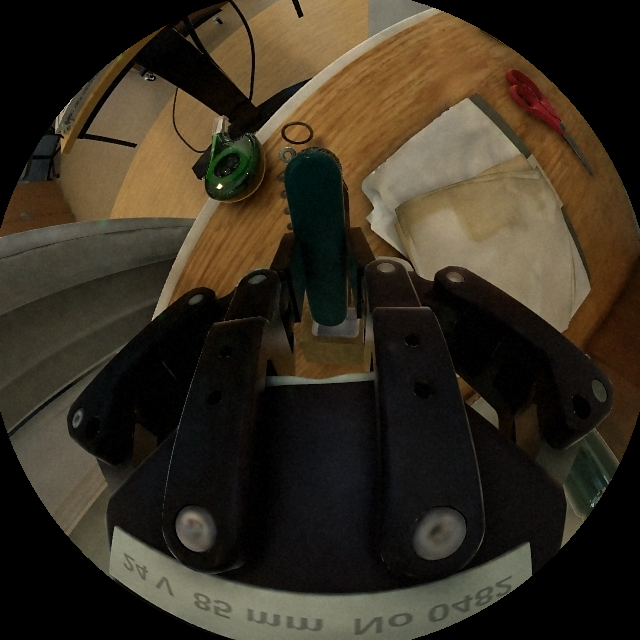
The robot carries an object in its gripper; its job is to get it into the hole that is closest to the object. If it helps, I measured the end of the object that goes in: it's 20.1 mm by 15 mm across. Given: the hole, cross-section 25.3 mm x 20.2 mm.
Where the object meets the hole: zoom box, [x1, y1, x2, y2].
[210, 200, 390, 380]
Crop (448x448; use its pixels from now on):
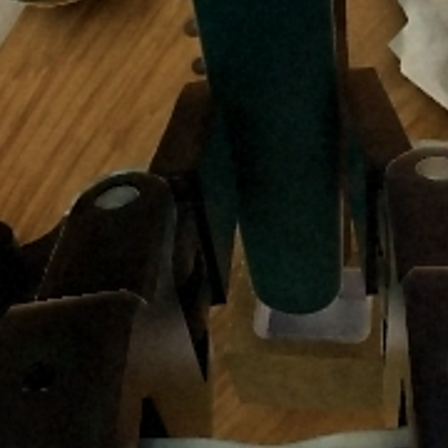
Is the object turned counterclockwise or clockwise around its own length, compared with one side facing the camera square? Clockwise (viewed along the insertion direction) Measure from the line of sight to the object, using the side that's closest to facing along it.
clockwise
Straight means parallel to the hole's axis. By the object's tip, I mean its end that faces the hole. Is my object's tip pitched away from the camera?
No.
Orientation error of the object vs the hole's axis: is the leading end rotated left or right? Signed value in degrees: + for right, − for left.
1
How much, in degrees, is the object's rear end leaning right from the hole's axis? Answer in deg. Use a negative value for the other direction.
-1
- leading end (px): (300, 294)
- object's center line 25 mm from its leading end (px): (290, 215)
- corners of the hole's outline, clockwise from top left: (267, 267), (367, 271), (365, 339), (256, 334)
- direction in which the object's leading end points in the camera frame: [0.11, 0.62, 0.77]
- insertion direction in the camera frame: [0.10, 0.59, 0.80]
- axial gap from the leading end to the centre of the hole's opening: 4 mm
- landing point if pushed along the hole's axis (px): (301, 304)
